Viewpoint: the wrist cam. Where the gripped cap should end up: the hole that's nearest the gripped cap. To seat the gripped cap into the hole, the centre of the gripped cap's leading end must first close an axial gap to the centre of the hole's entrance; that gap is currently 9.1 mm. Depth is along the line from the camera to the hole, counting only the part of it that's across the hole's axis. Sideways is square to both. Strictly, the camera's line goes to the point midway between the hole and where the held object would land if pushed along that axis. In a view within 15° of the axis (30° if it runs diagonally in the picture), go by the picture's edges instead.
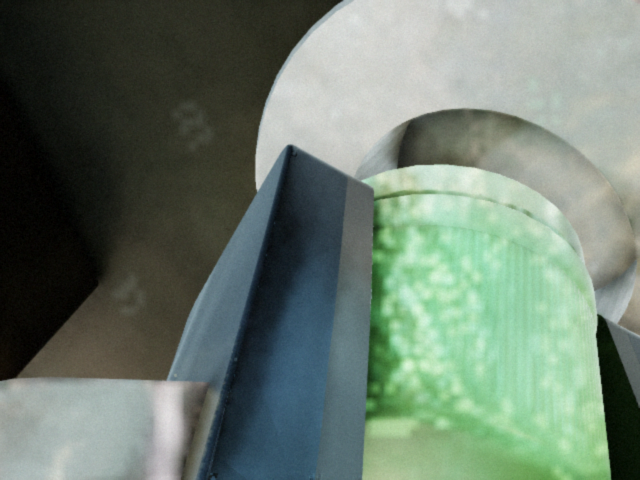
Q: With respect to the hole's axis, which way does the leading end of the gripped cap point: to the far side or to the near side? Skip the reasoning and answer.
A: near side
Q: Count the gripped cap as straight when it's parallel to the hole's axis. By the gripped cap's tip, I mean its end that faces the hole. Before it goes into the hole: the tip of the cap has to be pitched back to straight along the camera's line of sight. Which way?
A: Away from the lens
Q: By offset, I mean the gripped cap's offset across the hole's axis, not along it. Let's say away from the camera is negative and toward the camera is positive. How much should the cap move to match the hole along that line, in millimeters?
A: -2.6 mm
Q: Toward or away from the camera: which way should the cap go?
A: Away from the camera
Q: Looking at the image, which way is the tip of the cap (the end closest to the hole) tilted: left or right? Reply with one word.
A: left
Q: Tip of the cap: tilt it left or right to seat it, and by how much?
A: Right by 22°
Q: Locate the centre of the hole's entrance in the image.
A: (476, 249)
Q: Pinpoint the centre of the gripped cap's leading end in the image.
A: (440, 268)
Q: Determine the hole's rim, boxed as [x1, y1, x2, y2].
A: [347, 108, 636, 367]
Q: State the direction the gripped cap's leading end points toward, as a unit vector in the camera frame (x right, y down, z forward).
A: [0.19, -0.70, 0.69]
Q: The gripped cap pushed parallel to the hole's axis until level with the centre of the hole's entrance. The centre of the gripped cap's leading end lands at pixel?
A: (473, 222)
